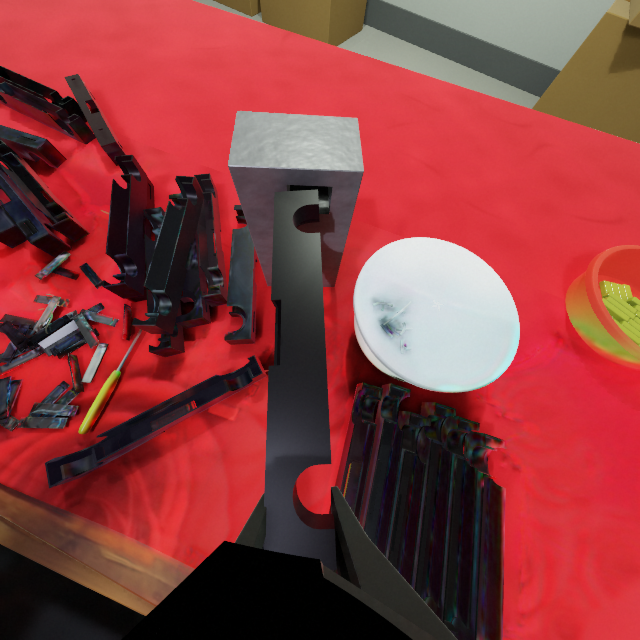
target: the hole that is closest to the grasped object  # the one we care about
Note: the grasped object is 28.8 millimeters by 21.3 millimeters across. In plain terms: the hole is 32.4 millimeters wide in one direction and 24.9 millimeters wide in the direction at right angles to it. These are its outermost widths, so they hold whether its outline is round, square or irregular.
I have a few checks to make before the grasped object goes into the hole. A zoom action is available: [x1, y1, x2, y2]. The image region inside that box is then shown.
[210, 130, 430, 350]
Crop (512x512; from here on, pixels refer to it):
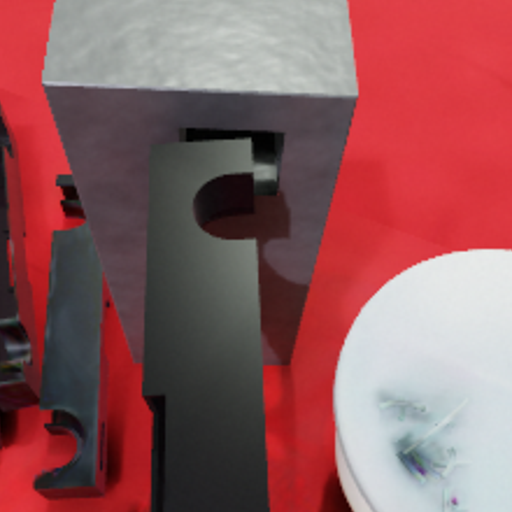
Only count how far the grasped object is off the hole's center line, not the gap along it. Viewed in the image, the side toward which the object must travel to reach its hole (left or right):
Right
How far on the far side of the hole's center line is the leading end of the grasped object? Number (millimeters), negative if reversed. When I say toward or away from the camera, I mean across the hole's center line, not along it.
-7.2
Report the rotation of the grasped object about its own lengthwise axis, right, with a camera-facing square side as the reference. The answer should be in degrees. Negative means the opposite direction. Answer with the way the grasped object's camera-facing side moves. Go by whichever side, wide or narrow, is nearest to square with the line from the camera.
-6
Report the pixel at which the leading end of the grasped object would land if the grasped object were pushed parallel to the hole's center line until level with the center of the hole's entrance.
(205,143)
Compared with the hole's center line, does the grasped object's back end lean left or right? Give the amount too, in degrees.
1 deg right
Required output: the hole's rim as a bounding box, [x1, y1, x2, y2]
[178, 127, 285, 196]
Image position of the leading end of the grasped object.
(205,171)
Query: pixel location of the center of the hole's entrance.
(231,164)
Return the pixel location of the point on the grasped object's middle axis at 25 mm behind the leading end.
(206,239)
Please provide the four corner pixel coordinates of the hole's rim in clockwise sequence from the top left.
(178,127), (285,131), (277,196), (183,192)
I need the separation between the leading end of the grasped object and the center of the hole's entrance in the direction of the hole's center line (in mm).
11.4
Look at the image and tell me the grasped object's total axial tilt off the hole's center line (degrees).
2
